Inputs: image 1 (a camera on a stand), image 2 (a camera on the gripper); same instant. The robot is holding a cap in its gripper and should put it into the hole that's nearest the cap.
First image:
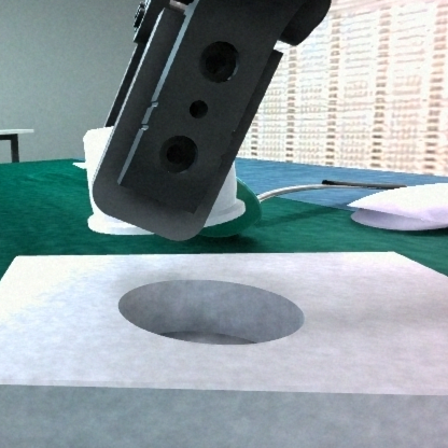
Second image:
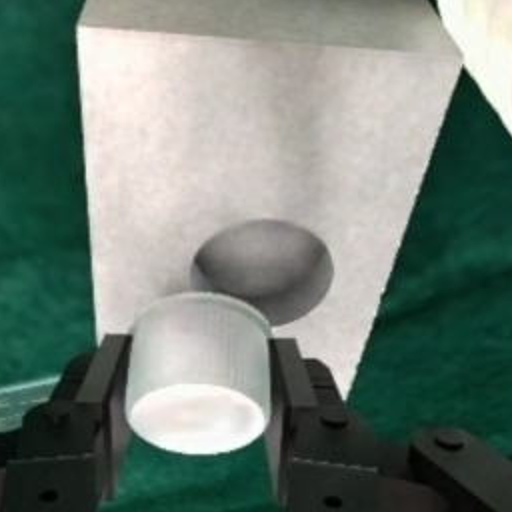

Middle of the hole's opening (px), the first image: [206, 306]
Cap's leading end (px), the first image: [163, 216]
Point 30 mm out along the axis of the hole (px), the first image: [208, 160]
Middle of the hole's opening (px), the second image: [261, 277]
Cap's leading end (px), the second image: [200, 340]
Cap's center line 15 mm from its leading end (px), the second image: [198, 394]
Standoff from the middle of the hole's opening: 16.2 mm
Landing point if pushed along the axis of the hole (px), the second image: [201, 294]
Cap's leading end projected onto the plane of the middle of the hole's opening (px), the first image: [163, 284]
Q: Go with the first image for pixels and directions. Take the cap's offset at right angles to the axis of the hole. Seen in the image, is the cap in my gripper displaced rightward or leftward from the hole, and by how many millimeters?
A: Leftward, 8.9 mm
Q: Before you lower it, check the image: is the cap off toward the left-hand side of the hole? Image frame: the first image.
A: Yes
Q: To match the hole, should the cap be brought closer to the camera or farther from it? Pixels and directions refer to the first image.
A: Closer
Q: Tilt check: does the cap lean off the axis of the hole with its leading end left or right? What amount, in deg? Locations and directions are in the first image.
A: 6° right
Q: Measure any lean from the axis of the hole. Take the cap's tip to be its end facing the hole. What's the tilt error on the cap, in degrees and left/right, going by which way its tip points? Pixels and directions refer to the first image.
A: 6° right
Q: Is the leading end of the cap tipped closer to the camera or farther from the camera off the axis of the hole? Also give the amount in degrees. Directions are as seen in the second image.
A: 6° closer
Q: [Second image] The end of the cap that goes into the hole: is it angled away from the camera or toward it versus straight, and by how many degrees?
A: Toward the camera, 6°
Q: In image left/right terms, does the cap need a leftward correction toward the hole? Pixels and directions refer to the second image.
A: No
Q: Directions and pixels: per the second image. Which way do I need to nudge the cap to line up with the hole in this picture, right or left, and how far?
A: Right, 15.2 mm
